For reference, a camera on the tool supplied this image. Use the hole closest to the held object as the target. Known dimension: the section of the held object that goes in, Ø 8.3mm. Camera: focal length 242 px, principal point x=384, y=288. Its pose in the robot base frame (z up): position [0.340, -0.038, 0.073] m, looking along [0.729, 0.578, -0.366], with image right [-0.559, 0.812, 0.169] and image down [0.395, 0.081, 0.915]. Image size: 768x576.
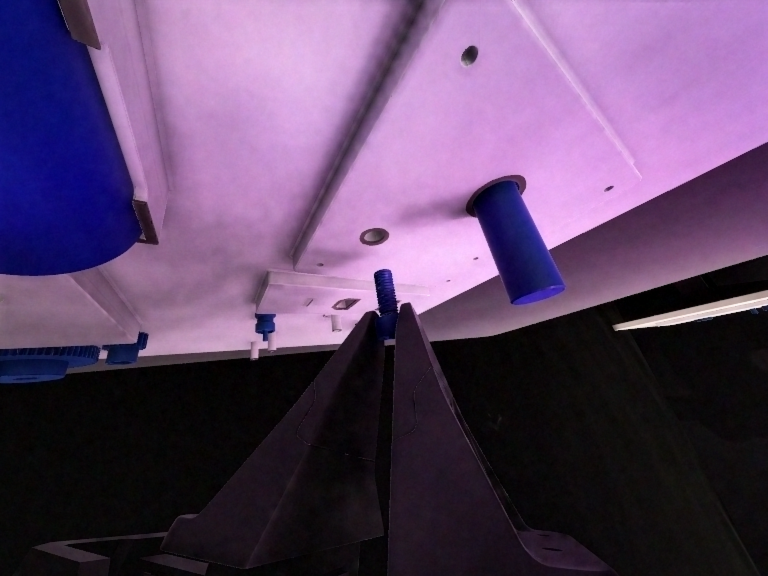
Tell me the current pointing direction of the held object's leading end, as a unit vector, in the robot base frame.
[-0.03, 0.00, -1.00]
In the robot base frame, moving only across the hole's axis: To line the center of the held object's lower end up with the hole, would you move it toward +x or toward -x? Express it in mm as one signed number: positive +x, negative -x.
-6.9
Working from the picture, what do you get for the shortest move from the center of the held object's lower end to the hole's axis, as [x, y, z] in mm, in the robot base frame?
[-6.9, -6.4, 0.0]
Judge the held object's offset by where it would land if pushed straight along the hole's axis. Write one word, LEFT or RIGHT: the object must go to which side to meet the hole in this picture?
LEFT
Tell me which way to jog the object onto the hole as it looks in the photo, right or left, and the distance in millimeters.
Left, 0.6 millimeters
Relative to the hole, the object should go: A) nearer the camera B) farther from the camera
A
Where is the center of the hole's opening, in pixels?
x=374, y=237
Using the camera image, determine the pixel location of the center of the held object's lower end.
x=382, y=273
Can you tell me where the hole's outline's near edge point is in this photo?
x=373, y=231
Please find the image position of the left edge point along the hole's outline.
x=364, y=239
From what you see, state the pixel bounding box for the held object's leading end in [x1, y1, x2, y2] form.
[373, 268, 391, 276]
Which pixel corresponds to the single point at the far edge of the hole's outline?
x=375, y=242
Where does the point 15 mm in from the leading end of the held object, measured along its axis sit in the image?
x=388, y=305
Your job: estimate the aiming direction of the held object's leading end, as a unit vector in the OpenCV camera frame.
[-0.16, -0.93, 0.34]
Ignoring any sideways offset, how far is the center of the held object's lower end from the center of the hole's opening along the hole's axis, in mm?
12.7 mm
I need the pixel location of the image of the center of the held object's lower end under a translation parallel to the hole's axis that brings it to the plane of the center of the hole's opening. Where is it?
x=378, y=248
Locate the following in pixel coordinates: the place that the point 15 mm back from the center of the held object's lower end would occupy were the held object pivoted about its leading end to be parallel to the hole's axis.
x=388, y=305
